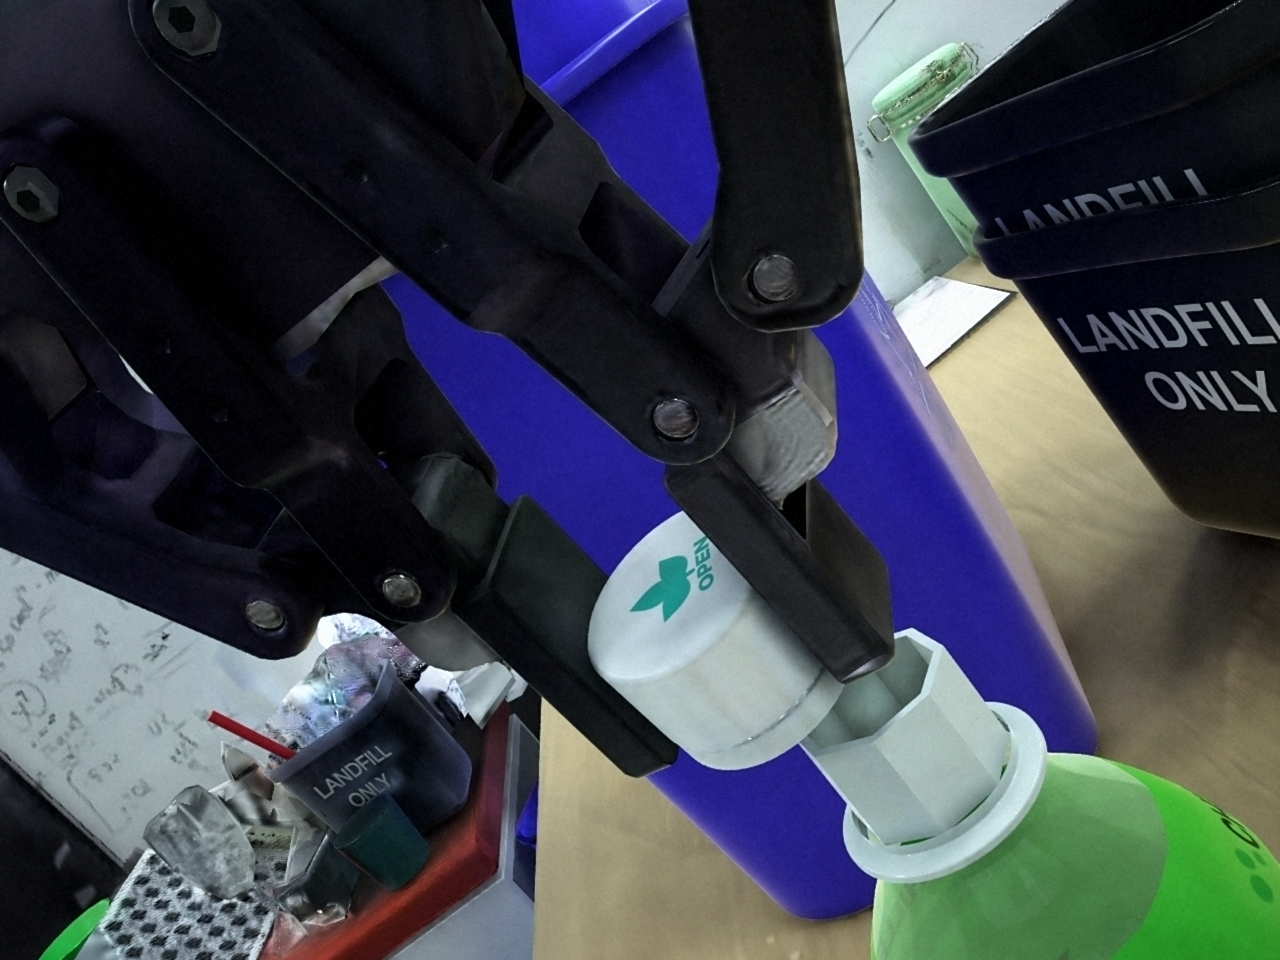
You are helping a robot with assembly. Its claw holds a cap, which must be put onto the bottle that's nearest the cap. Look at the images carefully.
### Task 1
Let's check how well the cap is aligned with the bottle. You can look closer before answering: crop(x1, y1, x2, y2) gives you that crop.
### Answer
crop(610, 450, 1110, 950)
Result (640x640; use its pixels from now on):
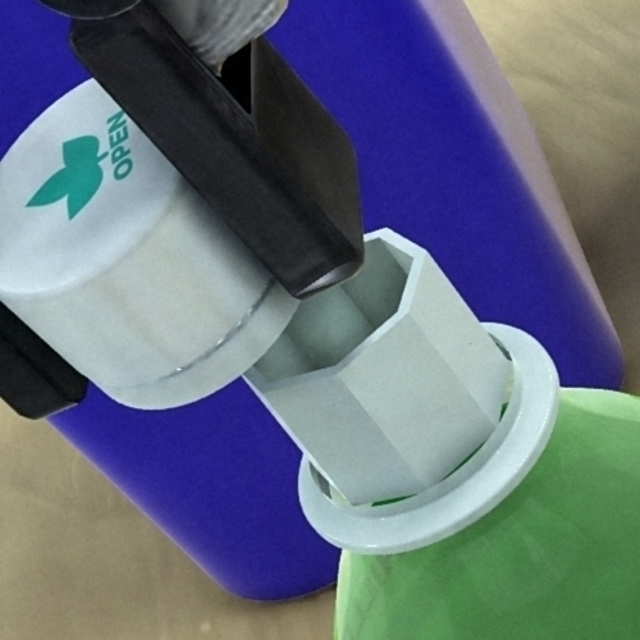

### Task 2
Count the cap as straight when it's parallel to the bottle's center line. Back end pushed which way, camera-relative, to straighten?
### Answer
Away from the camera.

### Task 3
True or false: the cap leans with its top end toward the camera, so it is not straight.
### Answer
True
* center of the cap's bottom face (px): (198, 287)
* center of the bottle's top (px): (327, 307)
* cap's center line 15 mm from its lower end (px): (113, 205)
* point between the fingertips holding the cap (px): (196, 292)
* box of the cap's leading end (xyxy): [87, 175, 316, 410]
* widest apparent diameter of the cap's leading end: 277 px
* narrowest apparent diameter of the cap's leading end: 175 px
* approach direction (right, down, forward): [0.60, 0.76, 0.24]
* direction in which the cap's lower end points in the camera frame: [0.63, 0.64, 0.45]
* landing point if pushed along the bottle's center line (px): (254, 357)
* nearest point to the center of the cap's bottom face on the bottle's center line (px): (271, 235)
